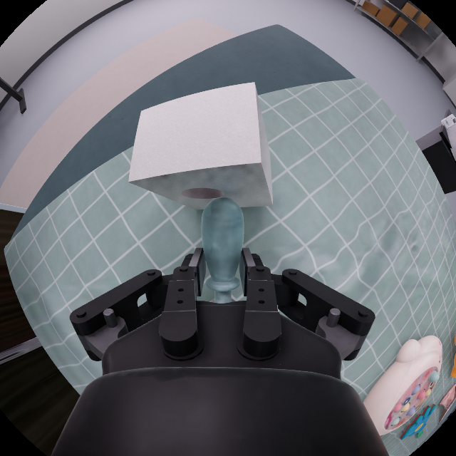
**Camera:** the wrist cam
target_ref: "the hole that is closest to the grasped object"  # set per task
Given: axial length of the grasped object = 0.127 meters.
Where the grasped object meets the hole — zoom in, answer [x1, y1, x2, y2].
[160, 150, 360, 350]
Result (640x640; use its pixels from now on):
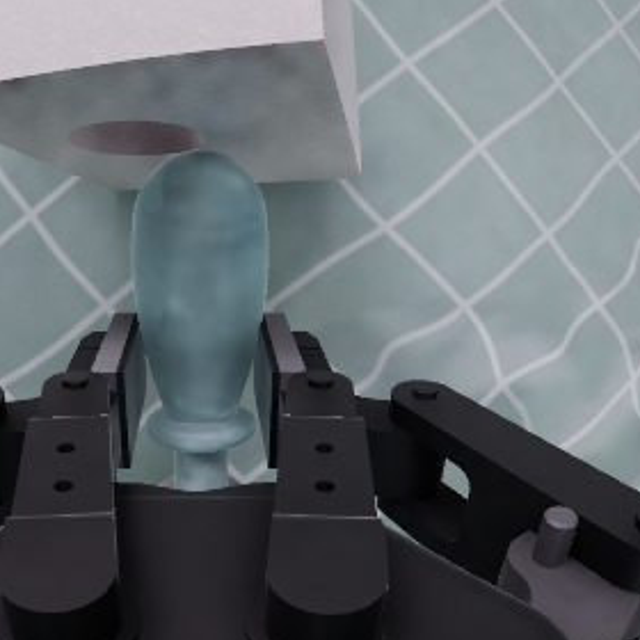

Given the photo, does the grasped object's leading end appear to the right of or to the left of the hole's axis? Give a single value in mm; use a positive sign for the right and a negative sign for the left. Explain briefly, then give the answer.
Leading end at [200, 149], hole at [136, 139]
Gap along the axis ≈ 2.4 mm
Pushed straight in, it lands at [200, 139]
Its miss has a component of 64.2 px to the right
Scale that way ≈ 4.3 px/mm
Offset = 64.2 / 4.3 = 14.9 mm
So: +14.9

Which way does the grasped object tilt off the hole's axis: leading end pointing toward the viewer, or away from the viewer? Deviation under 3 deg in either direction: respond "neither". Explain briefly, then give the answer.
If it were straight, the grasped object would be seen about 76° from end-on
It's seen about 85° from end-on
Its tail end leans 85 - 76 = 9° away from the viewer, so its leading end points toward the viewer
So: toward

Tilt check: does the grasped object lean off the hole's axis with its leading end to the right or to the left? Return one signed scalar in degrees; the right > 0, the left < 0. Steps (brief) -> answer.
Leading end at [200, 149]
50 mm back along its center line: [200, 362]
If it were straight, that would be at [199, 368]
The difference has a component of 2.5 px to the right
At about 4.33 px/mm, that's 2.5 / 4.33 = 0.6 mm
Its tail end leans asin(0.6 / 50) = 1° that way, so its leading end points to the left
So: -1
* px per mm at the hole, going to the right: 4.3
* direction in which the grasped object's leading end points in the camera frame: [0.00, -1.00, -0.06]
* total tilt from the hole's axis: 9 deg
